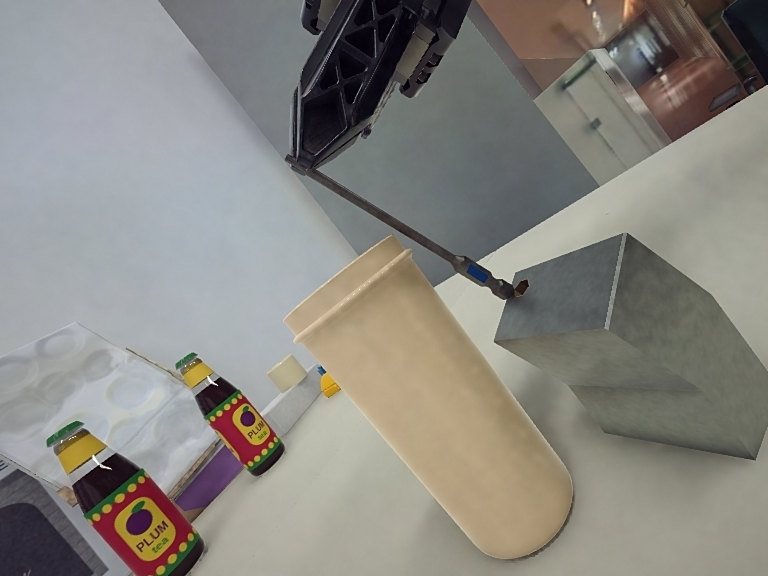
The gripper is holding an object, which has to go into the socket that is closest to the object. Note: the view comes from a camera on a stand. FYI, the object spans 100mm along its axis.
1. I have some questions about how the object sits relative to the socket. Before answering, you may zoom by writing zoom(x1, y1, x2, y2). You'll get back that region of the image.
zoom(450, 220, 560, 330)
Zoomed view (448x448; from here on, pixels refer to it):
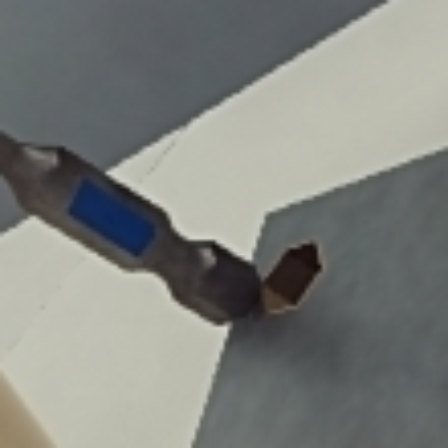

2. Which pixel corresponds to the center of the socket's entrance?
[290, 277]

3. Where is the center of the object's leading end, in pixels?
[242, 300]

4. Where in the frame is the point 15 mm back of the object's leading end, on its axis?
[123, 227]

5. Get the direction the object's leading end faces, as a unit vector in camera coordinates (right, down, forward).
[0.85, 0.48, 0.21]

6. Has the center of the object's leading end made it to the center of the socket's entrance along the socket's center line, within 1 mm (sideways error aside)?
yes

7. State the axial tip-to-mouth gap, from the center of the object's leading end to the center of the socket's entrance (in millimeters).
0.5 mm

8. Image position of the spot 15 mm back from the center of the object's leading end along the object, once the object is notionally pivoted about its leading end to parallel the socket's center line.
[123, 227]

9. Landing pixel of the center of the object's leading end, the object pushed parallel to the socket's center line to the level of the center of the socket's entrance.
[246, 303]

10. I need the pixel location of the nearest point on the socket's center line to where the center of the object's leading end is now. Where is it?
[286, 275]

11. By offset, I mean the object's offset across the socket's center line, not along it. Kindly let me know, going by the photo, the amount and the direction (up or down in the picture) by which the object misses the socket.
Down, 4.3 mm

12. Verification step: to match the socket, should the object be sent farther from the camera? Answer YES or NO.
NO
